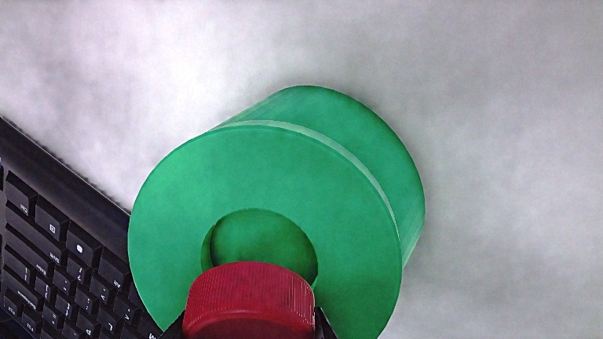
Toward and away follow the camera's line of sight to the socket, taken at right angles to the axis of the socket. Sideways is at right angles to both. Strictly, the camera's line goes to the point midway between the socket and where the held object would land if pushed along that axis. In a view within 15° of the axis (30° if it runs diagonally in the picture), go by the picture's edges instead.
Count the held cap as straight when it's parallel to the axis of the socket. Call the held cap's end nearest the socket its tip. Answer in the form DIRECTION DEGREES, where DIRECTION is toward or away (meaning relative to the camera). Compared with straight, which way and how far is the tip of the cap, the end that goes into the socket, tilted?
toward 20

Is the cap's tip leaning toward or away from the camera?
It's leaning toward the camera.

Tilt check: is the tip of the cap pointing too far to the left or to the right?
left

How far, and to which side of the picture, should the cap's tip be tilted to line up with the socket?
19° to the right

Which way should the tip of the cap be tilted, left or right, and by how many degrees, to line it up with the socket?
Right, 19 degrees

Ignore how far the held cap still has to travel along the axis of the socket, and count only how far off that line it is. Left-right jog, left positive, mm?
3 mm

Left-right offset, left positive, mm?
-3 mm

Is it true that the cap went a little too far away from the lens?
Yes

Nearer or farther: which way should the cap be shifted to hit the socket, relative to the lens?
Nearer
